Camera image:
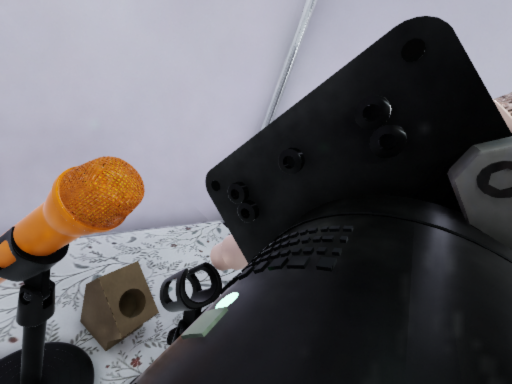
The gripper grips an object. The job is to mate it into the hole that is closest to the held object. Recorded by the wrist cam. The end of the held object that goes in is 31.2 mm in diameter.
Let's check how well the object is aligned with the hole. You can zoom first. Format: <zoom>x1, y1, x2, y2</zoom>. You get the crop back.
<zoom>10, 124, 270, 384</zoom>
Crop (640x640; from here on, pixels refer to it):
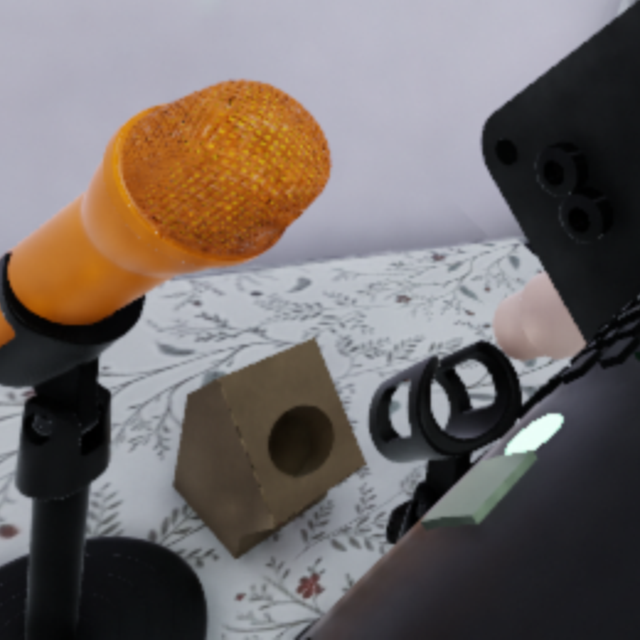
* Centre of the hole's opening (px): (302, 439)
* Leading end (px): (518, 327)
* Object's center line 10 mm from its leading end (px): (535, 321)
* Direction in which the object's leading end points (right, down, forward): [-0.70, 0.38, 0.61]
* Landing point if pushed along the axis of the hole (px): (269, 428)
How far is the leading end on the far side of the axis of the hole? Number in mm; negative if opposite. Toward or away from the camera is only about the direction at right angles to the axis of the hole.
-15
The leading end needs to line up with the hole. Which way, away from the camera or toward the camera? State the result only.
Away
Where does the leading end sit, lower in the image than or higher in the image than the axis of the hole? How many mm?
12 mm higher
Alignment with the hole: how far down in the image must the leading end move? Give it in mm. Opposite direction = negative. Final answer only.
12
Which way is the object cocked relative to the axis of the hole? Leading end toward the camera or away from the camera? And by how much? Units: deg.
8° away
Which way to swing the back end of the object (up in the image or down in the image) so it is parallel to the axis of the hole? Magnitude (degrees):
2° up
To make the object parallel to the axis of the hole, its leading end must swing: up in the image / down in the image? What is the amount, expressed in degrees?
2° down
